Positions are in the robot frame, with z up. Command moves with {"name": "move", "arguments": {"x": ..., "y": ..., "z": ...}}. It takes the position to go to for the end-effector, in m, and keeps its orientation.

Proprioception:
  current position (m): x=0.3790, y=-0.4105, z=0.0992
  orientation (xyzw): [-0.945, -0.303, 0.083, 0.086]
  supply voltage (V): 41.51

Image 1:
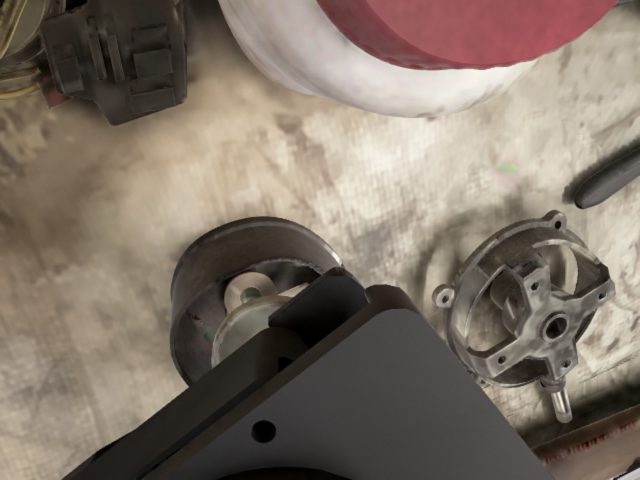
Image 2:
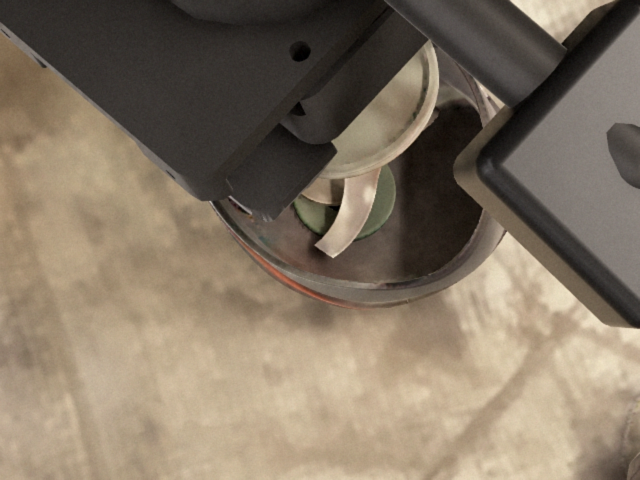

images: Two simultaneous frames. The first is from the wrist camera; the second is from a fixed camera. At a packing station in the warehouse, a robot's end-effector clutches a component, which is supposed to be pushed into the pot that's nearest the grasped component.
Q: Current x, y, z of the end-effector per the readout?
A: x=0.3790, y=-0.4105, z=0.0992
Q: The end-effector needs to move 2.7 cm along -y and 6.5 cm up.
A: {"name": "move", "arguments": {"x": 0.3790, "y": -0.4375, "z": 0.1642}}
